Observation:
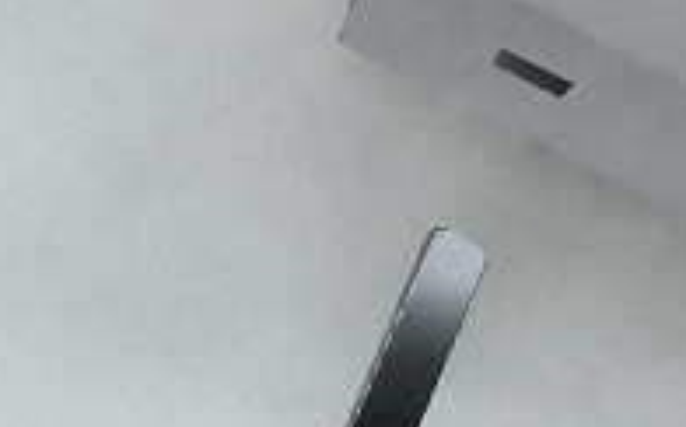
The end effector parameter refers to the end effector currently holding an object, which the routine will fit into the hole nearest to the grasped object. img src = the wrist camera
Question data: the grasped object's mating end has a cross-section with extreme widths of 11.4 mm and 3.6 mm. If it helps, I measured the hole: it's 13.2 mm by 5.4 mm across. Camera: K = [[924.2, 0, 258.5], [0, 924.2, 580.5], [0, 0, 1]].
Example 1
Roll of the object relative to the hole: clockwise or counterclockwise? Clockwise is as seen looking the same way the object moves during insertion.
clockwise

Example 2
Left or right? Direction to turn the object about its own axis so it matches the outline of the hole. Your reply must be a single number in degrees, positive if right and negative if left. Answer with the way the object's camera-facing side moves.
-11

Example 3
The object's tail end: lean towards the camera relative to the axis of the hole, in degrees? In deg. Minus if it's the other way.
+3

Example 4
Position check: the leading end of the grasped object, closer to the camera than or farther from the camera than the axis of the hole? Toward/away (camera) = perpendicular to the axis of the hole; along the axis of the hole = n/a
farther

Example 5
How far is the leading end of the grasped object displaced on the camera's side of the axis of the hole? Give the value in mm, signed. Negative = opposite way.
-3.7

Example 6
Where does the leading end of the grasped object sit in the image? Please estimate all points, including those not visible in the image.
(459, 240)

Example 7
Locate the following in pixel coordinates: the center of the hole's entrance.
(532, 73)

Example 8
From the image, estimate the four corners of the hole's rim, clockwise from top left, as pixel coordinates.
(501, 47), (574, 84), (561, 98), (490, 63)

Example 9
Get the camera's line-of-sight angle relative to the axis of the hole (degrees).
61

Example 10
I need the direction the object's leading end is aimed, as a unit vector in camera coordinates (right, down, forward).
[0.40, -0.92, 0.00]

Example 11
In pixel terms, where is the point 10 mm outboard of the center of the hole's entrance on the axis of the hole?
(507, 131)

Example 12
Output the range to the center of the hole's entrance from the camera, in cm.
17.8 cm

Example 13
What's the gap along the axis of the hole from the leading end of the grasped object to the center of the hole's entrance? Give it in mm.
27.7 mm

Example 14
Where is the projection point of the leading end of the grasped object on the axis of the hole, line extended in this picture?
(463, 233)

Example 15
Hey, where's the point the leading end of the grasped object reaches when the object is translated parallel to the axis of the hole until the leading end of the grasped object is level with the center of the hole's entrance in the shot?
(527, 85)
